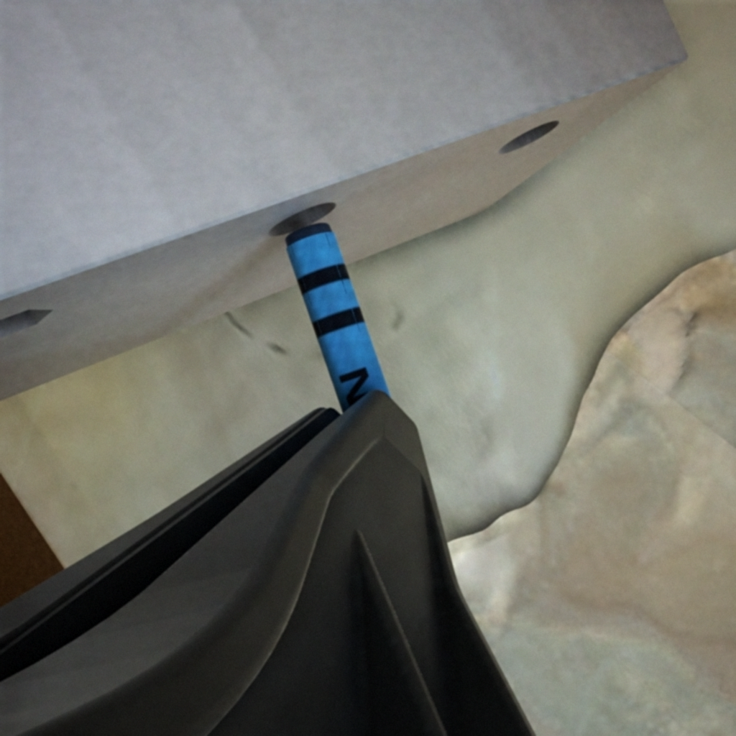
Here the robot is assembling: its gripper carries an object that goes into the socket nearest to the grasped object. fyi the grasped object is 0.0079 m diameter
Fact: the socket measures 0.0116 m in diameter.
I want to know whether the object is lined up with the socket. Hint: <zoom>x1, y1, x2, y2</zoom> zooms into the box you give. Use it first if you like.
<zoom>190, 160, 420, 390</zoom>
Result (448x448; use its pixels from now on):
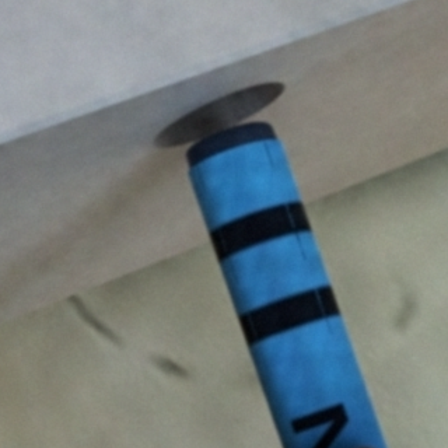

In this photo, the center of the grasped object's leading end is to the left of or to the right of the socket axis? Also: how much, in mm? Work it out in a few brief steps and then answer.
Leading end at (227, 136), socket at (219, 115)
Gap along the axis ≈ 1.9 mm
Pushed straight in, it lands at (217, 114)
Its miss has a component of 1.2 px left
Scale that way ≈ 12.53 px/mm
Offset = 1.2 / 12.53 = 0.1 mm
So: left, 0.1 mm

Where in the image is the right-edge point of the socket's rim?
(285, 85)

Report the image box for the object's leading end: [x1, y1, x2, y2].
[183, 118, 271, 153]

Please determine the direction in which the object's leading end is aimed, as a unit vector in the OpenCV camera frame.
[-0.33, -0.94, 0.01]
